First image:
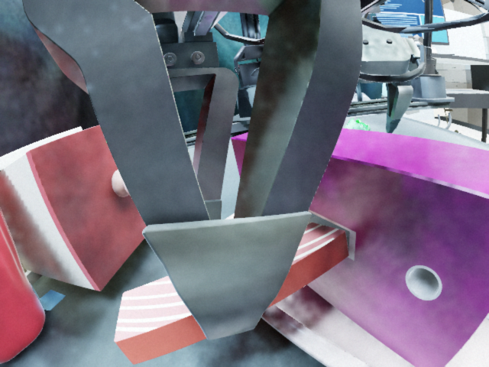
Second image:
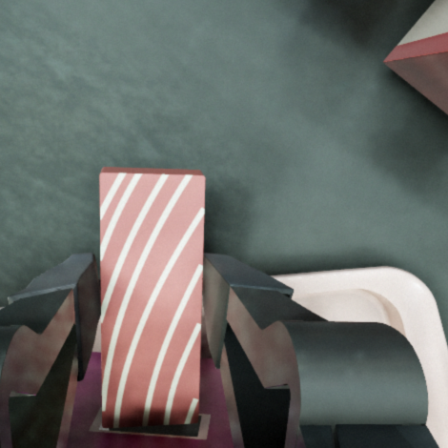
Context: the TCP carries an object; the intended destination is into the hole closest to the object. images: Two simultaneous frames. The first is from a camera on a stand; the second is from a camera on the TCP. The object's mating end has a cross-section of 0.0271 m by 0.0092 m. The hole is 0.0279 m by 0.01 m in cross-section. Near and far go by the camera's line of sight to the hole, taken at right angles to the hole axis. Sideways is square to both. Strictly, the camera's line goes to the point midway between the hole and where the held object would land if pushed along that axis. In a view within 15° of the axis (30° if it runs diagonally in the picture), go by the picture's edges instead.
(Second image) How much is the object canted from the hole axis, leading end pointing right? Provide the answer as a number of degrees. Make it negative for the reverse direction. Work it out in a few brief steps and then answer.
Leading end at (150, 417)
50 mm back along its center line: (152, 251)
If it were straight, that would be at (148, 250)
The difference has a component of 3.8 px right
At about 3.66 px/mm, that's 3.8 / 3.66 = 1.0 mm
Its back end leans asin(1.0 / 50) = 1° that way, so its leading end points left
So: -1

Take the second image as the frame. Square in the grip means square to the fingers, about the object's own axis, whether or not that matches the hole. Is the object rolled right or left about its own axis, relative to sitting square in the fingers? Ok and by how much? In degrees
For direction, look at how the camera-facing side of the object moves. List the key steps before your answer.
Across its leading end, its midline runs from (103, 419) to (196, 415)
Square in the fingers, that would run from (103, 418) to (196, 415)
So it's rolled about 1° right
So: Right, 1°

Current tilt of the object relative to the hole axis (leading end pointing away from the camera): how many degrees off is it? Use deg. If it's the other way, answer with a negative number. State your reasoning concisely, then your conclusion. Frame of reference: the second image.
Leading end at (150, 417)
50 mm back along its center line: (152, 251)
If it were straight, that would be at (148, 250)
The difference has a component of 0.7 px toward the camera
At about 1.1 px/mm, that's 0.7 / 1.1 = 0.6 mm
Its back end leans asin(0.6 / 50) = 1° that way, so its leading end points away from the camera
So: 1

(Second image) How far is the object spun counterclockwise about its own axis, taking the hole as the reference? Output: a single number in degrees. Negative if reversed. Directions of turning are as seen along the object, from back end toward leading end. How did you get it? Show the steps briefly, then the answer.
Across its leading end, its midline runs from (103, 419) to (196, 415)
Matched to the hole, that would run from (104, 412) to (196, 421)
So it's rolled about 13° counterclockwise
So: 13

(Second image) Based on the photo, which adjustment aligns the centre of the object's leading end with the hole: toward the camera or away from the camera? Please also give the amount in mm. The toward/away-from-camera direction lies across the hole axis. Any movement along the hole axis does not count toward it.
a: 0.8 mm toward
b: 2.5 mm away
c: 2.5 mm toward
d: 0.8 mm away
c

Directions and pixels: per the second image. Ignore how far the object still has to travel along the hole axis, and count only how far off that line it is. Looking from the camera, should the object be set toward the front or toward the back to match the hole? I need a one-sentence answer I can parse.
It should be set toward the front.

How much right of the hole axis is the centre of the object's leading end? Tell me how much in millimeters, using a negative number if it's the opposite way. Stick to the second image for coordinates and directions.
-0.2
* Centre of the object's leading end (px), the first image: (321, 234)
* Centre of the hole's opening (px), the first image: (320, 228)
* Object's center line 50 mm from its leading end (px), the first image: (191, 300)
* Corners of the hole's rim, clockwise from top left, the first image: (294, 204), (349, 231), (348, 255), (297, 225)
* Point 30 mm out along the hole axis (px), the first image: (248, 268)
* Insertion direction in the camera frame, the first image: [0.86, -0.34, 0.37]
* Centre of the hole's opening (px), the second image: (151, 422)
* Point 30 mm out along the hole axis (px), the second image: (150, 323)
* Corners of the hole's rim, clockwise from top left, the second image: (108, 409), (201, 415), (197, 437), (98, 429)
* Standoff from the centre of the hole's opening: 0.1 mm
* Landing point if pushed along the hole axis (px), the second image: (150, 417)
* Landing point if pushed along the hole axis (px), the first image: (321, 234)
